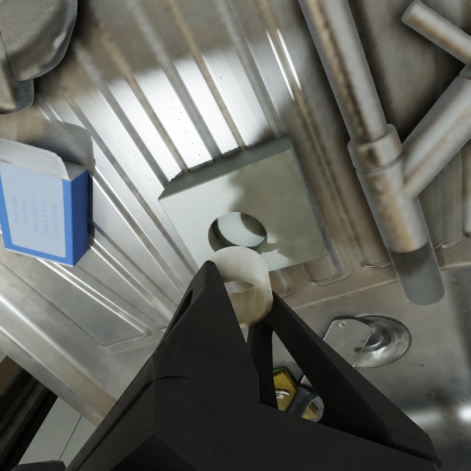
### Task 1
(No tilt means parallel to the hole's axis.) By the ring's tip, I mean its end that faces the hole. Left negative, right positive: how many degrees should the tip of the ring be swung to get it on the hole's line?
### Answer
8°
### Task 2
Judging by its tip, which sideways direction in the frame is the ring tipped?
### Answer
Left
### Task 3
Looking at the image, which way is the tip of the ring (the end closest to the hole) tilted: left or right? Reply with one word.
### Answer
left
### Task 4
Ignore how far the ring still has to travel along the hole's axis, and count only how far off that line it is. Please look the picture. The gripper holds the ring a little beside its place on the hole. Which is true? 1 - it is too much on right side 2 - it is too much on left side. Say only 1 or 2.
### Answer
1
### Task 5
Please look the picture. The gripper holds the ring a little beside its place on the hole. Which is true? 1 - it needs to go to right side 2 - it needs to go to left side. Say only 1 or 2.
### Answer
2
